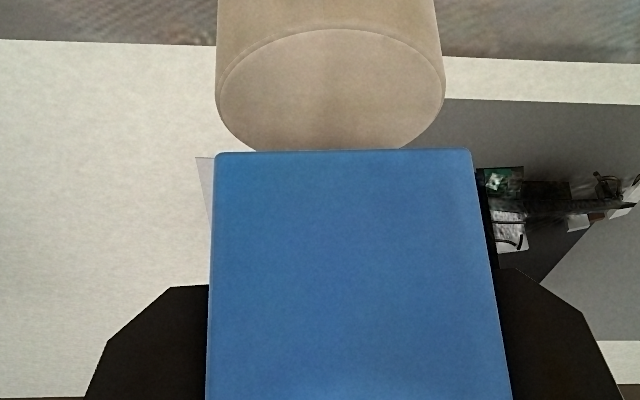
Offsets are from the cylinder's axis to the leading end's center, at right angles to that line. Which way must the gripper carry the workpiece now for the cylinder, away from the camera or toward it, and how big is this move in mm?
Toward the camera, 1.8 mm.
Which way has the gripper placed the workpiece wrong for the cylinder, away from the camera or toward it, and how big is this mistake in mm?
Away from the camera, 1.8 mm.
